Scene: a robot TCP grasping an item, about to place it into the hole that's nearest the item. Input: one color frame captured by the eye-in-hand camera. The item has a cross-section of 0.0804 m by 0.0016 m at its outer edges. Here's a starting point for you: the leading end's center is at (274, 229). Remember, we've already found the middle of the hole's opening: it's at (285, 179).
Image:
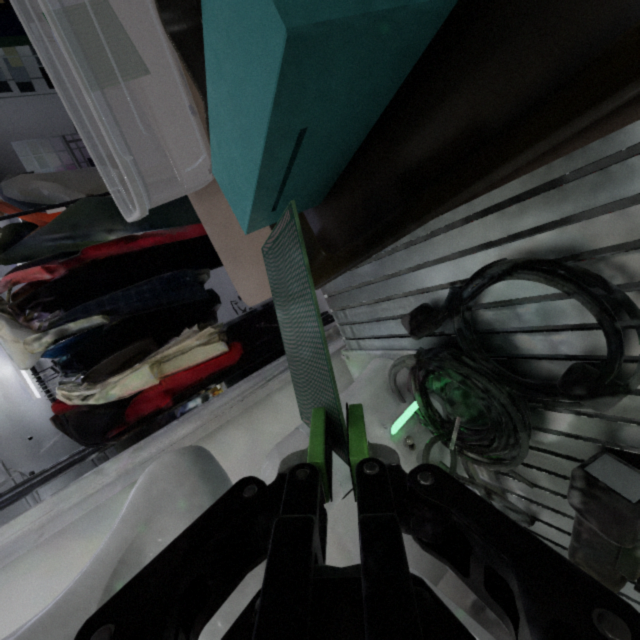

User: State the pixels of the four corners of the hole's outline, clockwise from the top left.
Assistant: (300, 129), (308, 126), (275, 210), (270, 212)
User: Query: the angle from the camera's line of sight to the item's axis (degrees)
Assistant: 74.8
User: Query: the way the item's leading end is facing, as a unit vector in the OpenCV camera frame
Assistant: [-0.22, -0.97, -0.05]
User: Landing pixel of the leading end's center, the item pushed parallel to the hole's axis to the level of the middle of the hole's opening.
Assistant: (255, 193)
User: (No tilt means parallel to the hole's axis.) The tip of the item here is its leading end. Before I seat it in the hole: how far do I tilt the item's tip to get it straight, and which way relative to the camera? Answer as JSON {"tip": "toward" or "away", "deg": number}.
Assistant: {"tip": "toward", "deg": 2.0}
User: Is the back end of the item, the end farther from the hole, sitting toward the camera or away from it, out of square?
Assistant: Toward the camera
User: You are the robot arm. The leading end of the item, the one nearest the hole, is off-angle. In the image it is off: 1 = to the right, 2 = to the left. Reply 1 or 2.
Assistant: 1
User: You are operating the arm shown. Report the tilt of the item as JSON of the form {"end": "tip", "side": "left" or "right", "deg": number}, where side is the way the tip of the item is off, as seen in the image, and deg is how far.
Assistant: {"end": "tip", "side": "right", "deg": 14.7}
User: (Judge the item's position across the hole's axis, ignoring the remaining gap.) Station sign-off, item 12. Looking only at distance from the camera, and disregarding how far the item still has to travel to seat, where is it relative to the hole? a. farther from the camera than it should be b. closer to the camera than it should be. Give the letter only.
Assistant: b
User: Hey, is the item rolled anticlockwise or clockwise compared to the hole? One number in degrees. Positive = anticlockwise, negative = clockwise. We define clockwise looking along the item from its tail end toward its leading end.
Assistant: -1.2
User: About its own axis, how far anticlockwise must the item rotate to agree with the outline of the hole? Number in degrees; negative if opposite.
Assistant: 1.2
